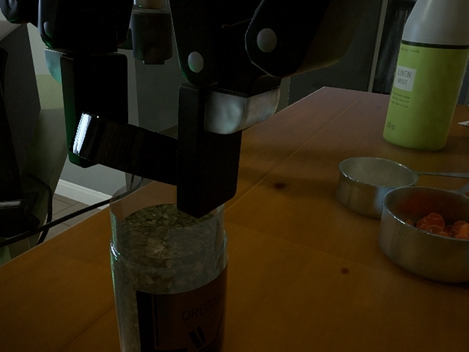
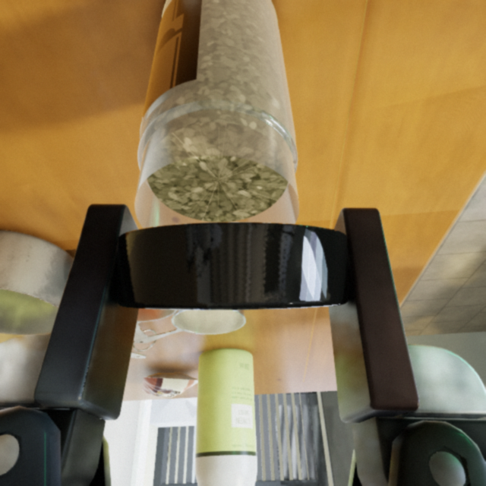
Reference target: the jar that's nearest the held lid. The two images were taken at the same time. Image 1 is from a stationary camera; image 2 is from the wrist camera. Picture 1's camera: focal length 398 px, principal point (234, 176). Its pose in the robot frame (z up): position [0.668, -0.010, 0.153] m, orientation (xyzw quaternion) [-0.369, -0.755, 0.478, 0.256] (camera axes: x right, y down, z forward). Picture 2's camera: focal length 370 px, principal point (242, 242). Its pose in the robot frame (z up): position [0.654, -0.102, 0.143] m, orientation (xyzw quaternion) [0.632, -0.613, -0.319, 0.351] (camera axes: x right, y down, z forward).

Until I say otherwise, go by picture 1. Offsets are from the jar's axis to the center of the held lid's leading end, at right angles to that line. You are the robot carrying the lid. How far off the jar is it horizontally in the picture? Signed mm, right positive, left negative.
-8.4 mm

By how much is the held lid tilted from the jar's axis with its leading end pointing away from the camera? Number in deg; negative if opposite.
-19

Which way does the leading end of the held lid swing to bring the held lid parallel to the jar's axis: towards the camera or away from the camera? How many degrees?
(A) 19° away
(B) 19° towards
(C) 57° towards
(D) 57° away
A

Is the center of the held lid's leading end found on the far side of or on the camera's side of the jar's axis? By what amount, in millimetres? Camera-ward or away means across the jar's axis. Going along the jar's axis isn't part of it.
2.9 mm to the camera's side

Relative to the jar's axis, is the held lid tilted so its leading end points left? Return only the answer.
Yes

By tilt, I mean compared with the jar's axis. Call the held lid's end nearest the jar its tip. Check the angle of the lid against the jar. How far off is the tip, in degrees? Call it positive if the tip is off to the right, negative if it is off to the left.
-19°
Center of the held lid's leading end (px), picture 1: (141, 169)
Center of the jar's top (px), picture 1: (169, 227)
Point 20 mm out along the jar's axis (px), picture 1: (167, 177)
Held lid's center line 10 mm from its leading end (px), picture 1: (150, 140)
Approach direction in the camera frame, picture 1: [-0.03, 0.91, 0.41]
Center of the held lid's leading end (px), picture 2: (233, 240)
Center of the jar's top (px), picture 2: (218, 180)
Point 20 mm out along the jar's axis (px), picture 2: (217, 244)
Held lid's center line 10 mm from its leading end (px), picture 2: (233, 289)
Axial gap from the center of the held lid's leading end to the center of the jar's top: 24.4 mm
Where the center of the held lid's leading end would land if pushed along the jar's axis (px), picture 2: (232, 156)
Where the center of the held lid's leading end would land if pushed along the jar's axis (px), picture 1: (145, 234)
